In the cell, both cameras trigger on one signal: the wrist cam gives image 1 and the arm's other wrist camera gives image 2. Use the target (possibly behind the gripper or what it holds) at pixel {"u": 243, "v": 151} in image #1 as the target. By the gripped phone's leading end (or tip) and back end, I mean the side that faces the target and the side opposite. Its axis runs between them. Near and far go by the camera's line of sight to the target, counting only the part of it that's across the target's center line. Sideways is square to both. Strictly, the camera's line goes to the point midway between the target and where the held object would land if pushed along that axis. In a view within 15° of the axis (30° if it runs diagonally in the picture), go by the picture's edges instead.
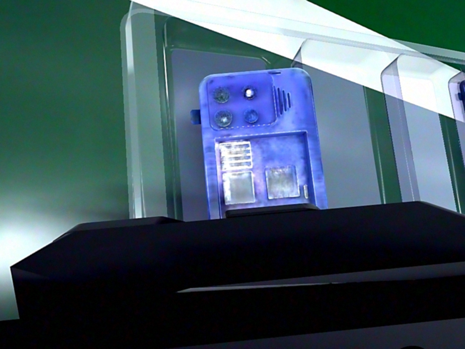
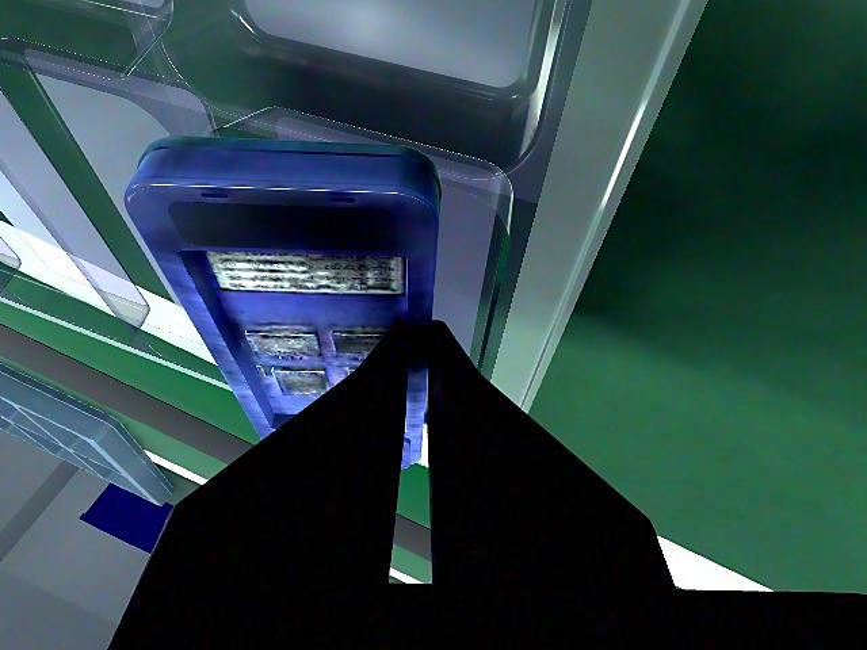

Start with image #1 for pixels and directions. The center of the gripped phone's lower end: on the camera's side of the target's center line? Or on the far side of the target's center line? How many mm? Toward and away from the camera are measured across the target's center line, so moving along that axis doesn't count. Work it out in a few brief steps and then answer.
Image #1: leading end at (259, 205), target at (243, 151)
Image #2: leading end at (340, 339), target at (366, 351)
Let g be the gap along the axis, d the offset away from image #1's camera, and s the offset downward in image #1
s ≈ 29.9 mm
In image #1 it looks -6.2 mm out along the axis: 0.45 g + 0.87 d - 0.18 s = -6.2
In image #2 it looks 0.5 mm out along the axis: 0.88 g + 0.25 d - 0.4 s = 0.5
Solving: g = 16.9 mm, d = -9.7 mm
Final answer: Camera's side, 9.7 mm
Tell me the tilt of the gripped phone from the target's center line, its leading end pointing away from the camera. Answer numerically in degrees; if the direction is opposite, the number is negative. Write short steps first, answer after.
Leading end at (259, 205)
10 mm back along its center line: (261, 205)
If it were straight, that would be at (269, 204)
The difference has a component of 6.7 px towards the camera
At about 1.93 px/mm, that's 6.7 / 1.93 = 3.5 mm
Its back end leans asin(3.5 / 10) = 20° that way, so its leading end points away from the camera
Final answer: 20
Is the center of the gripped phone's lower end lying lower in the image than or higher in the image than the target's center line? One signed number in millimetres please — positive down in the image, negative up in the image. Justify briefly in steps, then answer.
Leading end at (259, 205), target at (243, 151)
Gap along the axis ≈ 16.8 mm
Pushed straight in, it lands at (245, 207)
Its miss has a component of 53.4 px down in the image
Scale that way ≈ 1.79 px/mm
Offset = 53.4 / 1.79 = 29.8 mm
Final answer: 29.8
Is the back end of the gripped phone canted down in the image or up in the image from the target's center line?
Up
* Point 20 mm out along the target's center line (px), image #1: (259, 142)
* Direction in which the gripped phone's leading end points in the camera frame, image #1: [0.00, 0.13, 0.99]
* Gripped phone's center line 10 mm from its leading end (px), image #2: (336, 369)
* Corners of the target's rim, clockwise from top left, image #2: (186, 115), (519, 207), (458, 472), (302, 412)
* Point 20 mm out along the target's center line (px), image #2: (340, 398)
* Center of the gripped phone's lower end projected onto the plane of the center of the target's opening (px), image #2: (366, 297)
